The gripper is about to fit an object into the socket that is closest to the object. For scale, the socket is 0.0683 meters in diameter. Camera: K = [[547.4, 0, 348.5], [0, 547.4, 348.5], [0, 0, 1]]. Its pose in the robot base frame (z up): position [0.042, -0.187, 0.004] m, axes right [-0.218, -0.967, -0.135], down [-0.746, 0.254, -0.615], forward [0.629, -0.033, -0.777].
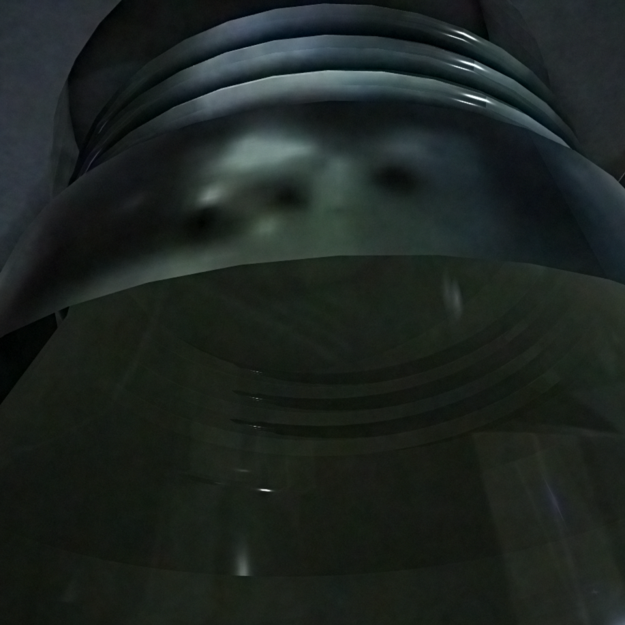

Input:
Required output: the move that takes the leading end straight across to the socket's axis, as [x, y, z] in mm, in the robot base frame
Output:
[0.0, 0.2, -0.6]
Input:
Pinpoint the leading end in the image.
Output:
(334, 255)
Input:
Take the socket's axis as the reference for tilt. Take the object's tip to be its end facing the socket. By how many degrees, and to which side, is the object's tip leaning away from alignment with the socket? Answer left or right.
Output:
11 degrees, right
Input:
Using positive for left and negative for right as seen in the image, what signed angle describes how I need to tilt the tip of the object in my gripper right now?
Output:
11°
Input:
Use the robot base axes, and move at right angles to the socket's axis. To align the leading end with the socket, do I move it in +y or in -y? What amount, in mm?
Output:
+y, 0.2 mm
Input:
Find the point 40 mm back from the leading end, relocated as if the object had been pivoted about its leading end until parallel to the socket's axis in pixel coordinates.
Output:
(430, 559)
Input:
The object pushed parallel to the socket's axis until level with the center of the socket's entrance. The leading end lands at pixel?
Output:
(321, 214)
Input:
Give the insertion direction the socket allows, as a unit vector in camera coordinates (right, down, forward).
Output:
[-0.22, -0.75, 0.63]
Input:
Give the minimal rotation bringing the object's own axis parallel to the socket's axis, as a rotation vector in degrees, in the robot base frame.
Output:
[0, 5, 10]
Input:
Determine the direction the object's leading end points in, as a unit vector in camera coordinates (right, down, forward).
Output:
[-0.05, -0.83, 0.55]
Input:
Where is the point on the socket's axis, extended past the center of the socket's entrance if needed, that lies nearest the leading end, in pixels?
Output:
(334, 260)
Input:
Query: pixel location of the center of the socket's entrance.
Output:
(321, 218)
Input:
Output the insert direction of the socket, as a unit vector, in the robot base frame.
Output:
[1.00, 0.00, 0.00]
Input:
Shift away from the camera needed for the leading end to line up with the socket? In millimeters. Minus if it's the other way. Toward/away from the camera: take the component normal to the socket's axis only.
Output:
0.6
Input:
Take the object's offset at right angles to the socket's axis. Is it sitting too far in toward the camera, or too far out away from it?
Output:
Too far in toward the camera
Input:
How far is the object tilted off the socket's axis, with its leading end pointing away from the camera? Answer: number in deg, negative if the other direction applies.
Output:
-5
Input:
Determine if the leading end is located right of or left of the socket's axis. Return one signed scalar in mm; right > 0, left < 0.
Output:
0.3
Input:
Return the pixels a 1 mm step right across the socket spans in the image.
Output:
7.1
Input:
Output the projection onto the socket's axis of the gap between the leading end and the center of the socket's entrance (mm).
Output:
9.1 mm
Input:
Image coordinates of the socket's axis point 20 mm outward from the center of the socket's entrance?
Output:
(352, 319)
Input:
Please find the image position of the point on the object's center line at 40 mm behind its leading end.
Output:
(352, 585)
